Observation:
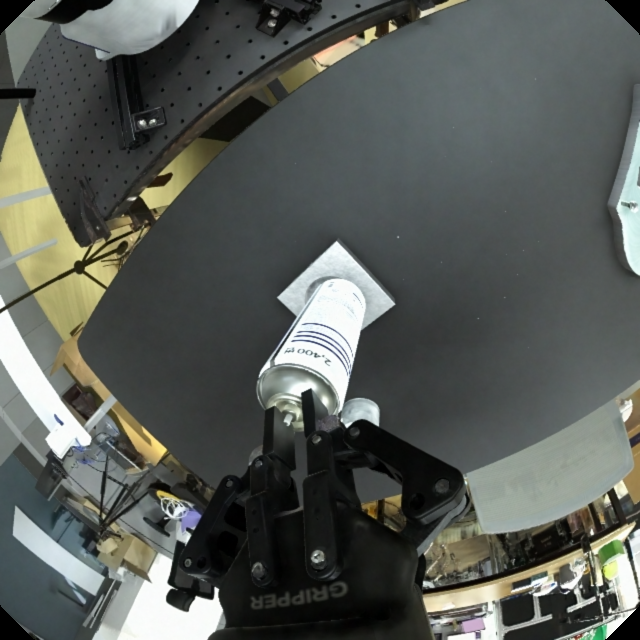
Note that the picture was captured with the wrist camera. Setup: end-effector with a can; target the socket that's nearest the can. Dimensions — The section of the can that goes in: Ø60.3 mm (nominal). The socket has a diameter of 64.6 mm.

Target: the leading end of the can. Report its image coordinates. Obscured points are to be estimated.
(339, 302)

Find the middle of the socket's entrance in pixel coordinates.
(331, 301)

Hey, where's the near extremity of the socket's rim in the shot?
(338, 277)

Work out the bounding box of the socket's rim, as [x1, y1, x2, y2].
[304, 276, 358, 325]

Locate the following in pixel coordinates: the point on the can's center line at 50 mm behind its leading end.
(330, 322)

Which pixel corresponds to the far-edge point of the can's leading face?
(332, 324)

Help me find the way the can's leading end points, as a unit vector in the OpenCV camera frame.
[0.22, -0.43, 0.87]

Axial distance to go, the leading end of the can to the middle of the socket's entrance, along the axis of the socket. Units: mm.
Hard to tell at this size: about 0 to 26 mm. A closer look would help.

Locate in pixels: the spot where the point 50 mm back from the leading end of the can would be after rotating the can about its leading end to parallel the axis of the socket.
(333, 323)

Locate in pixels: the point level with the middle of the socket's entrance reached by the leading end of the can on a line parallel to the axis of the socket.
(340, 298)

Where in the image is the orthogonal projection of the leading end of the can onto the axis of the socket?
(329, 305)

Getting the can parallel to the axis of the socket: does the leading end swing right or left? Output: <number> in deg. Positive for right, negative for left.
-4

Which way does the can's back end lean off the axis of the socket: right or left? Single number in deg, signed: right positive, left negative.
-4

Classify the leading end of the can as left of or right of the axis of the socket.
Right

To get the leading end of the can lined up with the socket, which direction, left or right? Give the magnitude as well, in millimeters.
Left, 9 mm

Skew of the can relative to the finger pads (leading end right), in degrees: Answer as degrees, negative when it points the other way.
18

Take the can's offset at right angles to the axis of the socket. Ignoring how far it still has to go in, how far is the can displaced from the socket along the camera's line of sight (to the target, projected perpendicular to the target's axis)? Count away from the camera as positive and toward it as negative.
-7 mm
